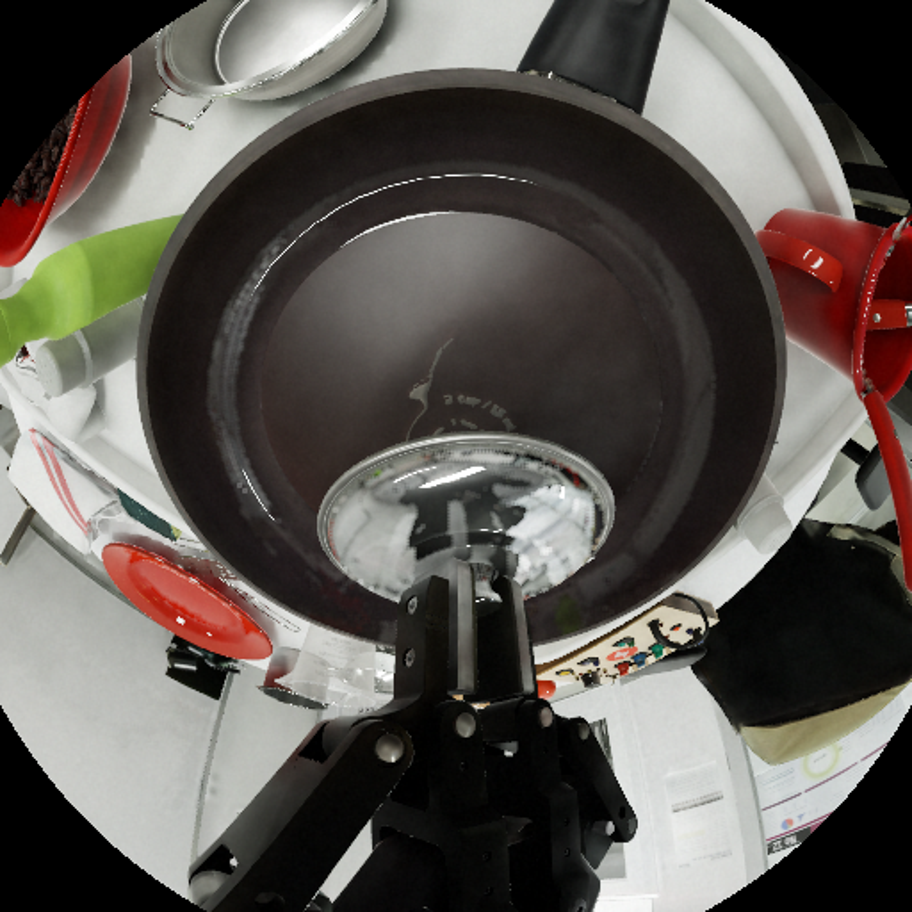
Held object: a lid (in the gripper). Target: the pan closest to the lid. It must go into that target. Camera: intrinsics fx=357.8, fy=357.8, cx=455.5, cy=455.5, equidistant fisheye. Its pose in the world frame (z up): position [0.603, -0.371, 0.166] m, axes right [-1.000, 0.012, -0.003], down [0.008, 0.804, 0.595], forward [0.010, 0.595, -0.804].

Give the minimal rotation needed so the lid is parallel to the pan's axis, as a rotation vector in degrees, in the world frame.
[7, 2, 0]
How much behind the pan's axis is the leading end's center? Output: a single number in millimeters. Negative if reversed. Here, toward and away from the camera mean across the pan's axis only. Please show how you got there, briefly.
Leading end at (468, 543), pan at (464, 509)
Gap along the axis ≈ 31.4 mm
Pushed straight in, it lands at (466, 480)
Its miss has a component of 28.6 px toward the viewer
Scale that way ≈ 1.84 px/mm
Offset = 28.6 / 1.84 = 15.5 mm
Answer: -15.5
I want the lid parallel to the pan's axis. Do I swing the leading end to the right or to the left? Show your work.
Leading end at (468, 543)
10 mm back along its center line: (470, 570)
If it were straight, that would be at (468, 568)
The difference has a component of 1.3 px to the right
At about 3.3 px/mm, that's 1.3 / 3.3 = 0.4 mm
Its rear end leans asin(0.4 / 10) = 2° that way, so its leading end points to the left
Answer: right
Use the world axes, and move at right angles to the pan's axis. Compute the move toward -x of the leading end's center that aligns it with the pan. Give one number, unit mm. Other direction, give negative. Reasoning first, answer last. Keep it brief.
Move to the right ≈ -1.0 mm, along [-1.00, -0.02, 0.00]
Move away from the viewer ≈ 15.6 mm, along [-0.02, 1.00, 0.00]
x: -1.0 × -1.0 + 15.6 × -0.02 = 0.7 mm
Answer: -0.7
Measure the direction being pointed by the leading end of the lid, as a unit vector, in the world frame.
[0.04, -0.13, -0.99]
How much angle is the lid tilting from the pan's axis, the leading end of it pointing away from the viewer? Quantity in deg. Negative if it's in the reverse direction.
-7
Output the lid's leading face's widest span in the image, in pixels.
295 px
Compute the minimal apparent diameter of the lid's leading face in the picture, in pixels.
172 px
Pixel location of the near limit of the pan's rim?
(449, 81)
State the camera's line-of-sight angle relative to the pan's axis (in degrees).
45 degrees
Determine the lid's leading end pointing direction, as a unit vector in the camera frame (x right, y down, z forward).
[-0.04, -0.69, 0.72]
